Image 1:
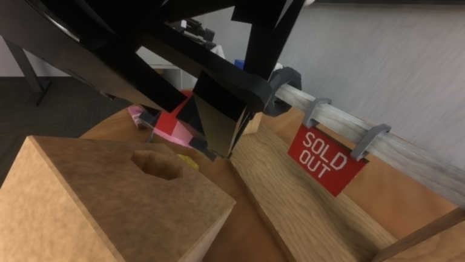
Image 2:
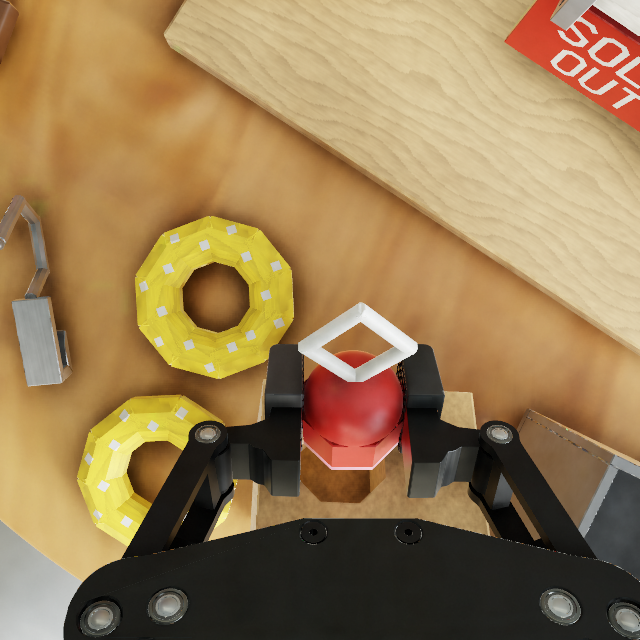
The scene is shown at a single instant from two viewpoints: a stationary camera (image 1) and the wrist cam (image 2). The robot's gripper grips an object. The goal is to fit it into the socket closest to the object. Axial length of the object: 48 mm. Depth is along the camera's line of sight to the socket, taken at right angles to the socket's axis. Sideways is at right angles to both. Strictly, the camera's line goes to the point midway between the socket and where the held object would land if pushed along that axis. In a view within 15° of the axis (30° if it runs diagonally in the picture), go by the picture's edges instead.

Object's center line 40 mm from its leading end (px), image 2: x=359, y=332
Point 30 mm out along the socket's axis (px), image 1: x=191, y=106
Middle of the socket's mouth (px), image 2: x=339, y=457
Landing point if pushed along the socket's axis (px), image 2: x=341, y=448
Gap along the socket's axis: 13.6 mm
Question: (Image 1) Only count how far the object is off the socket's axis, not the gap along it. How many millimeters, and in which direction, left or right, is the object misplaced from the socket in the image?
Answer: 1.8 mm, right
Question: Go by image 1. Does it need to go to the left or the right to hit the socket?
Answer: left
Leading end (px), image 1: x=177, y=139
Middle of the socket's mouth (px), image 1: x=159, y=163
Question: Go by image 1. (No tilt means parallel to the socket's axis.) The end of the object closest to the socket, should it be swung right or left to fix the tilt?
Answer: It should be swung left.
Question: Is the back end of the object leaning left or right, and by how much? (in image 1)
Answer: Left, 5°
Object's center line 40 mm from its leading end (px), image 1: x=212, y=62
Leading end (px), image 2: x=350, y=426
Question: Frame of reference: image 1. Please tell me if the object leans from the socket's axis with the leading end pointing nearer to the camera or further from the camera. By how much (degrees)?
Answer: Nearer, 6°
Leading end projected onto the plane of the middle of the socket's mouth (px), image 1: x=163, y=163
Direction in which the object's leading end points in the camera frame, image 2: [0.00, 0.56, 0.83]
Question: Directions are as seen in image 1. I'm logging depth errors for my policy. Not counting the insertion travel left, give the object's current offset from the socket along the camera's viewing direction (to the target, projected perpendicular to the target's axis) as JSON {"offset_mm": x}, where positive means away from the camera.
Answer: {"offset_mm": 1.6}
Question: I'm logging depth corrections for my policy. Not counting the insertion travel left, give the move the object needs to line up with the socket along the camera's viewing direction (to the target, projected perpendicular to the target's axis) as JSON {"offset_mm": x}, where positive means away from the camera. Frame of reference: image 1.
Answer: {"offset_mm": -1.6}
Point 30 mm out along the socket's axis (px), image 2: x=361, y=405
